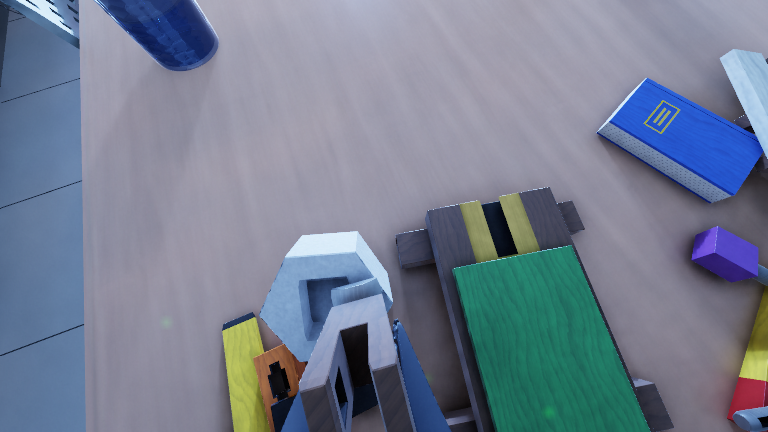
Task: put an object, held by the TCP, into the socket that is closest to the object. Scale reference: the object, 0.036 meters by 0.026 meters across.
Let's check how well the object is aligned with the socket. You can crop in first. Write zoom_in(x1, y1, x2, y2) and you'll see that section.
zoom_in(240, 152, 520, 432)
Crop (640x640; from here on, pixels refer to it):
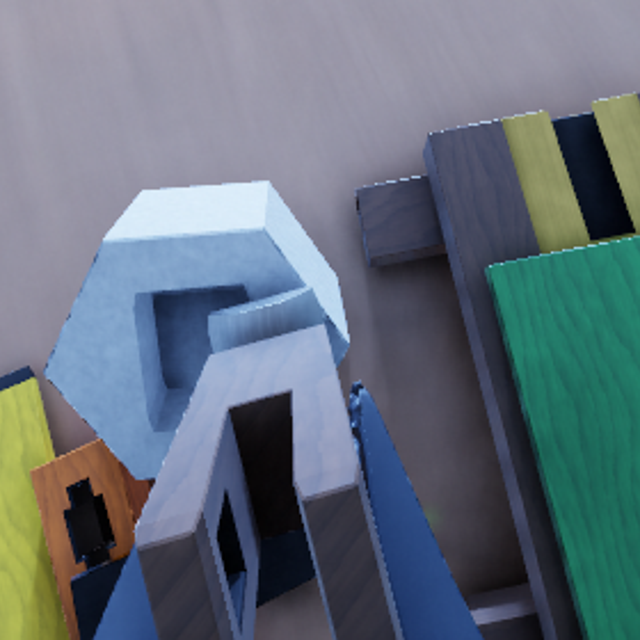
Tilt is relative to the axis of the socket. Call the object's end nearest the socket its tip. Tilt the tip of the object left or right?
Left
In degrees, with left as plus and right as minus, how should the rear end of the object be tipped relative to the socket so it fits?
-2.1°
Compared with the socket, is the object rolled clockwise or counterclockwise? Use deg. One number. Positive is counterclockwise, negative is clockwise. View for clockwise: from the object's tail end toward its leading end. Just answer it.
9.9
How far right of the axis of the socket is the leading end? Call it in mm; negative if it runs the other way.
20
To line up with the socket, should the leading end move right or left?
Left
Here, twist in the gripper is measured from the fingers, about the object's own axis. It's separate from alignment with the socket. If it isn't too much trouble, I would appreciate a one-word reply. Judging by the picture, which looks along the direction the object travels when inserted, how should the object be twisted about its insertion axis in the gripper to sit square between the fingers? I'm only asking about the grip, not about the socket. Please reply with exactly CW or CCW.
CW
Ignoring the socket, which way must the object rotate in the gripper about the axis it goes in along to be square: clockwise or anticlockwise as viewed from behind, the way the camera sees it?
clockwise
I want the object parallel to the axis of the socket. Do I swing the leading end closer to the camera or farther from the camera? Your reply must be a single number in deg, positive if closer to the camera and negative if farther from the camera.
14.3
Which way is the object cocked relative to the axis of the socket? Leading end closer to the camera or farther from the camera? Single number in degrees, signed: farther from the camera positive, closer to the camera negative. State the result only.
14.3
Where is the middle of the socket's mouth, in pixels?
[197, 359]
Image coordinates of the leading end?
[279, 373]
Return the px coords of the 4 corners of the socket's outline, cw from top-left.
[131, 293], [247, 283], [260, 422], [150, 433]
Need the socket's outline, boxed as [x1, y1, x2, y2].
[131, 283, 260, 433]
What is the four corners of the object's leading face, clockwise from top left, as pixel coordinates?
[206, 312], [314, 283], [352, 432], [244, 463]
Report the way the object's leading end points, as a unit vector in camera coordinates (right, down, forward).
[-0.07, 0.04, 1.00]
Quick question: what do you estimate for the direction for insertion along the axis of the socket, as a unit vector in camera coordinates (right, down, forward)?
[-0.07, -0.21, 0.98]
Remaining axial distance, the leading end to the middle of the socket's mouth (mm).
6 mm
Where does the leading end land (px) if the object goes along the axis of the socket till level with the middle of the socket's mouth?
[279, 358]
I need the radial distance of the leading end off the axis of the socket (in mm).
20 mm
